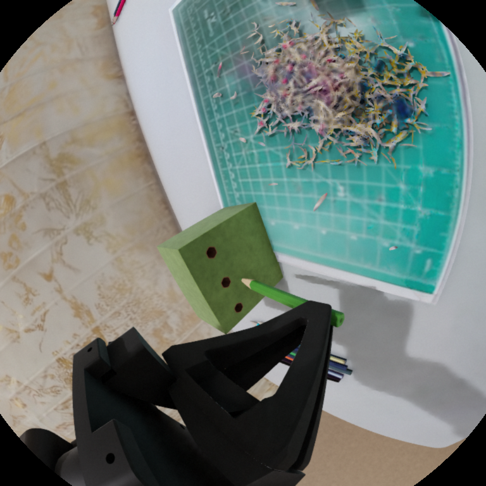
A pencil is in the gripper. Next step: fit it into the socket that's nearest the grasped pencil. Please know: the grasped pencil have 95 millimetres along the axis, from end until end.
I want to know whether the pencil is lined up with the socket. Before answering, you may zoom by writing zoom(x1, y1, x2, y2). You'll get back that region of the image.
zoom(190, 230, 290, 330)
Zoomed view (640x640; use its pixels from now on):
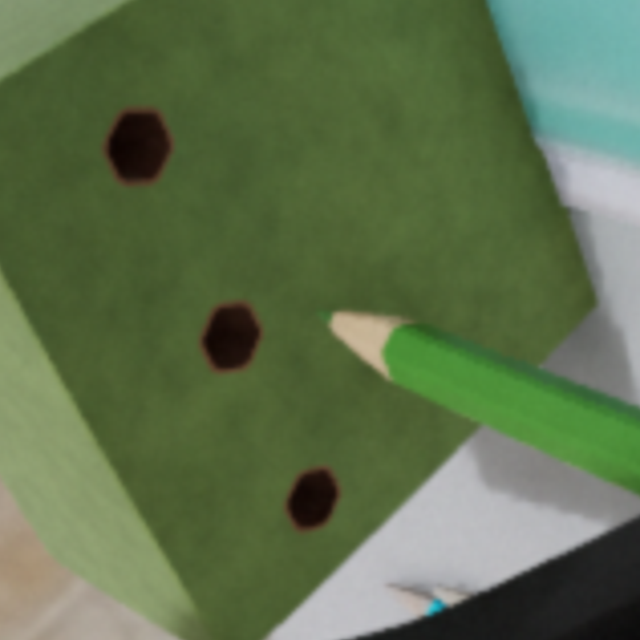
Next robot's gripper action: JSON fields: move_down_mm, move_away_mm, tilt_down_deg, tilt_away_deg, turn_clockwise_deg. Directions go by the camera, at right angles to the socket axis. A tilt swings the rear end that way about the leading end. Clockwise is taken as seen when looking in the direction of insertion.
{"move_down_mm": 6.1, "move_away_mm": -6.3, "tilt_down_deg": -6, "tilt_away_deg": 7, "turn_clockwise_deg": 0}
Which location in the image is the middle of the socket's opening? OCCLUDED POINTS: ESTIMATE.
(231, 337)
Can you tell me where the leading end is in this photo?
(318, 312)
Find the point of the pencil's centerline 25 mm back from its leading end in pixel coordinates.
(433, 362)
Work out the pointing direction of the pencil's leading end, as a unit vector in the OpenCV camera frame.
[-0.54, -0.09, 0.84]
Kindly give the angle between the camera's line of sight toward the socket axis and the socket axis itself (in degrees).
38
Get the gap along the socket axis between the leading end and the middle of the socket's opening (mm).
8.1
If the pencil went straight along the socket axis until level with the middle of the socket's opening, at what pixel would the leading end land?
(279, 302)
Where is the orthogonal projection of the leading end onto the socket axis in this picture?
(269, 348)
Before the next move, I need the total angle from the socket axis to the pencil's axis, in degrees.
9
